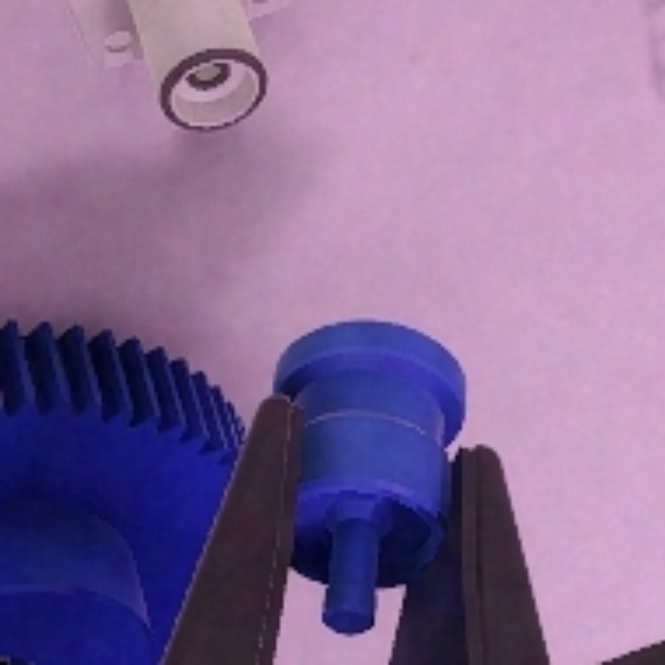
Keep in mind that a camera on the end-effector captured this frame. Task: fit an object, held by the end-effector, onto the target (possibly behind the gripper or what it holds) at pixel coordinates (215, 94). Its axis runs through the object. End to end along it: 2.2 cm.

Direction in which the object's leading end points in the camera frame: [0.07, -0.72, 0.69]
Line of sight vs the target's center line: 46 degrees
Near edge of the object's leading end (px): (353,315)
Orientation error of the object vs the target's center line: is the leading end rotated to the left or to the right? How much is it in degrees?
Right, 19 degrees
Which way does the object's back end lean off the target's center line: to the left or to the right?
Left
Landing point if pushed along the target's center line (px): (312,217)
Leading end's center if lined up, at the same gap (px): (272,262)
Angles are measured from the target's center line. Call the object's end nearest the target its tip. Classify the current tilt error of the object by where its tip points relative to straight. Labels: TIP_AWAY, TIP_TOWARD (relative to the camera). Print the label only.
TIP_AWAY
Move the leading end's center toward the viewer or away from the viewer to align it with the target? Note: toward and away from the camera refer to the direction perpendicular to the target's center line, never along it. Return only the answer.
Toward
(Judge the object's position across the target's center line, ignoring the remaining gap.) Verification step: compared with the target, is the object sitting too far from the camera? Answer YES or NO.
YES
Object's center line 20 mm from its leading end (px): (351,595)
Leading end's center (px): (370,379)
